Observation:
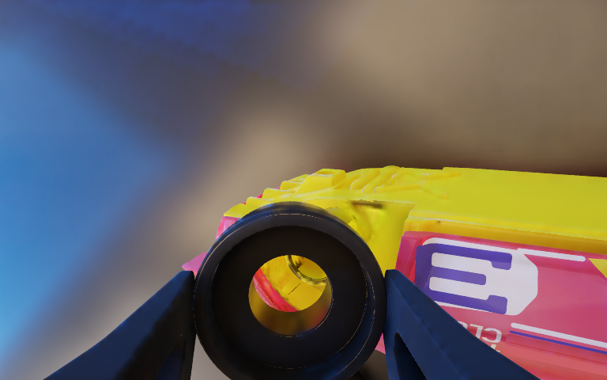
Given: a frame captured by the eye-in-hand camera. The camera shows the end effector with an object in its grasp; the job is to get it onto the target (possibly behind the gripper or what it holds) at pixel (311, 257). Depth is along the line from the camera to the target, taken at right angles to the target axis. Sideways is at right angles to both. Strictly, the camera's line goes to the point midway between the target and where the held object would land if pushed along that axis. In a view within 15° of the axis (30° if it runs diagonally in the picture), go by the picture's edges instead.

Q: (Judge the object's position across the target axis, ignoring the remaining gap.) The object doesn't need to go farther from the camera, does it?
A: Yes, it does.

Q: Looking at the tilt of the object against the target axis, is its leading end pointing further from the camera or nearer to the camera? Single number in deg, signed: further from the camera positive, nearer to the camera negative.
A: +25
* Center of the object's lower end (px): (290, 276)
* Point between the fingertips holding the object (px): (290, 289)
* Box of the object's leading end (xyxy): [213, 200, 366, 348]
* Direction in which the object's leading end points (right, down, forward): [-0.03, -0.13, 0.99]
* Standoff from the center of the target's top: 16 mm
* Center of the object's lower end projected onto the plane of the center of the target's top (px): (312, 255)
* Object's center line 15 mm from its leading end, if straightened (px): (263, 299)
